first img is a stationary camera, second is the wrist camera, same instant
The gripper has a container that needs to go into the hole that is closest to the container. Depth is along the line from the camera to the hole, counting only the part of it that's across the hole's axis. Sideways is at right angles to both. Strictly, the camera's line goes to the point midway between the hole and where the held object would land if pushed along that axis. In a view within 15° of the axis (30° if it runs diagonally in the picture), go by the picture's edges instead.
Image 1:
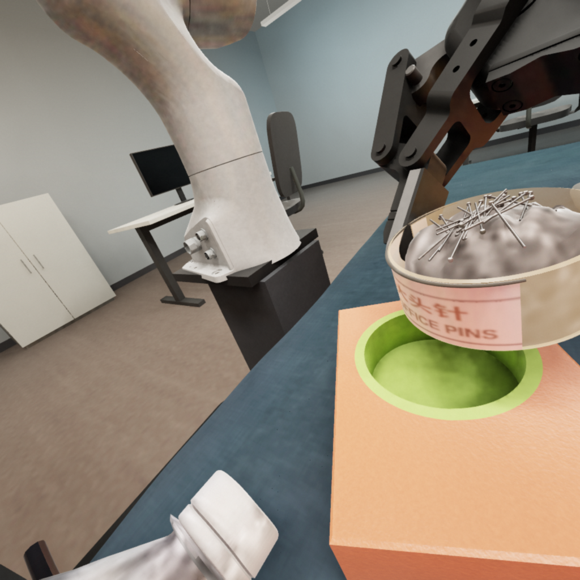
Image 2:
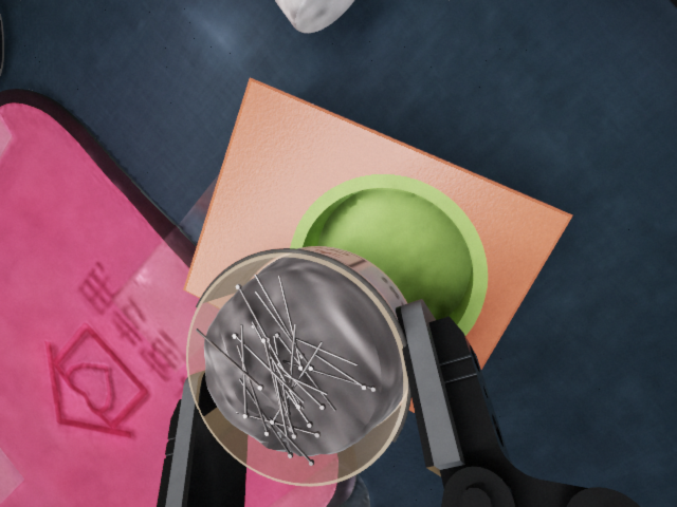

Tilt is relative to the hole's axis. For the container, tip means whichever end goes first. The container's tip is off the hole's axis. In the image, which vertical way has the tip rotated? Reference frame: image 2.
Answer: Down
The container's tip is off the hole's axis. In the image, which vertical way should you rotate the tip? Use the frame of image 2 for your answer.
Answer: Up
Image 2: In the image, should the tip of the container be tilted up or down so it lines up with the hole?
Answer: up
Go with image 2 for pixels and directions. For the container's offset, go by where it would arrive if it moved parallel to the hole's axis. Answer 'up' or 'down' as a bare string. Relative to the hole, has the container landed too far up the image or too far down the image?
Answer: down
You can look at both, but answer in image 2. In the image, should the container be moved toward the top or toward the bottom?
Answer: Top
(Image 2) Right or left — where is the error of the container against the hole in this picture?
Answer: Left
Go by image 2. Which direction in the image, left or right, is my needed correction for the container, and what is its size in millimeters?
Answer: Right, 12.9 mm
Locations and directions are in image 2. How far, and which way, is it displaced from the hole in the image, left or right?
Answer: 12.9 mm left
